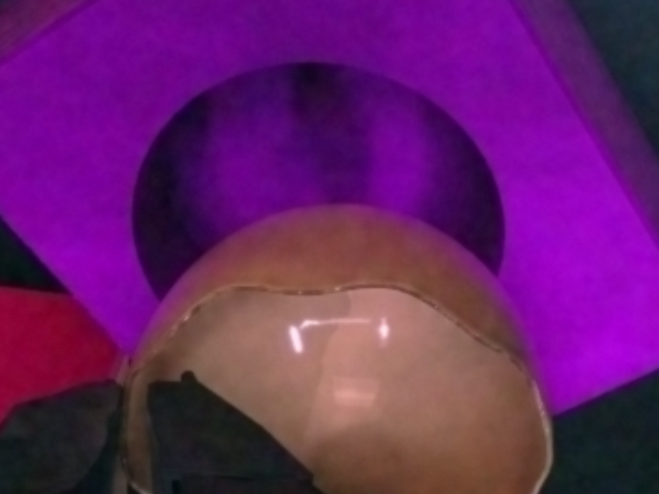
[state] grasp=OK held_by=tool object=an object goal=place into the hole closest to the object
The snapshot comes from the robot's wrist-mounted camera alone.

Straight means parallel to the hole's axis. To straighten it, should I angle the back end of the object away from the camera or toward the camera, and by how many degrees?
Toward the camera, 5 degrees

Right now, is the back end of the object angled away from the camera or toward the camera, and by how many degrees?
Away from the camera, 5 degrees

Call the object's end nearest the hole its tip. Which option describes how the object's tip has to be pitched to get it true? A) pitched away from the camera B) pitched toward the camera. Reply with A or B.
A

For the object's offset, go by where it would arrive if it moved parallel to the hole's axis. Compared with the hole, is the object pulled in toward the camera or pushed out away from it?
Pushed out

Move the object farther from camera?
No

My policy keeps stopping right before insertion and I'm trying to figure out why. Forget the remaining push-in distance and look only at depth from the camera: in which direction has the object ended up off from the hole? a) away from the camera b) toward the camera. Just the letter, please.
a

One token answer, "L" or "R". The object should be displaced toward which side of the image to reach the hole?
L

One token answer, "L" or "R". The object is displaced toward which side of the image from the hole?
R

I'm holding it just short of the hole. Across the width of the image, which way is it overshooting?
To the right.
